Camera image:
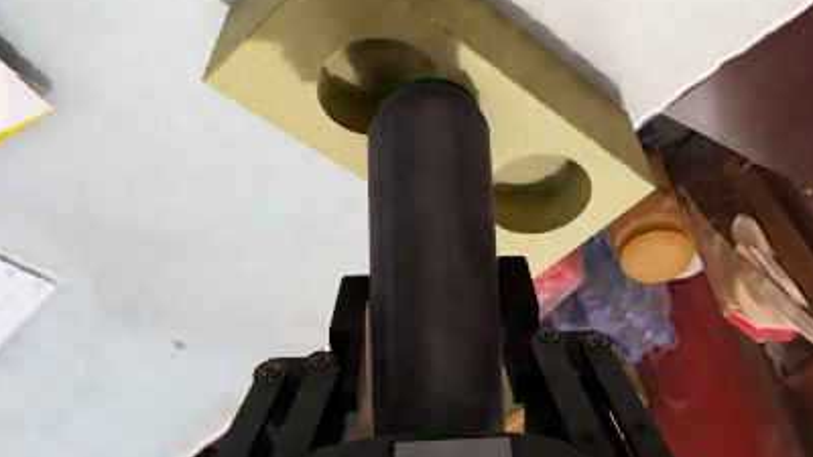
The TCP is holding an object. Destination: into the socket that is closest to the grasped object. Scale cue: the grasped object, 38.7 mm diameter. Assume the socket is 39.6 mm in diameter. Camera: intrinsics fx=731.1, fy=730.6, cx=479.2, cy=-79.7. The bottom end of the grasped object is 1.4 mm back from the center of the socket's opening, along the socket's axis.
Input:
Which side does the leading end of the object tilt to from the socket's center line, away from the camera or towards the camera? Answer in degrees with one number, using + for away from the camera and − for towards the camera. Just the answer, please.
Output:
1

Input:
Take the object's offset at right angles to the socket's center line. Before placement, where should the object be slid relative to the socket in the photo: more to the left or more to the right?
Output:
It should be slid more to the left.

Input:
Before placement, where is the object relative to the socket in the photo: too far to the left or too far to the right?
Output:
It's too far to the right.

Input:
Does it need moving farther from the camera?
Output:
No.

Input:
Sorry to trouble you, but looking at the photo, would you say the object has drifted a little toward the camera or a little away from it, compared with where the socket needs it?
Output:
away

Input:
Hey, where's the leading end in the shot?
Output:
[428, 120]

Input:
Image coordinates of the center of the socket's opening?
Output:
[379, 89]

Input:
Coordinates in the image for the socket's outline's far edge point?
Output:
[380, 136]

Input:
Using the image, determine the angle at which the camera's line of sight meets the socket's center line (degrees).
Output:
40

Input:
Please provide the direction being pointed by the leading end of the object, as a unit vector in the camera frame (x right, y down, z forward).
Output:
[-0.09, -0.43, 0.90]

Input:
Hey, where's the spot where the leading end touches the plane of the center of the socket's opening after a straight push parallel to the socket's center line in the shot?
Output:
[428, 117]
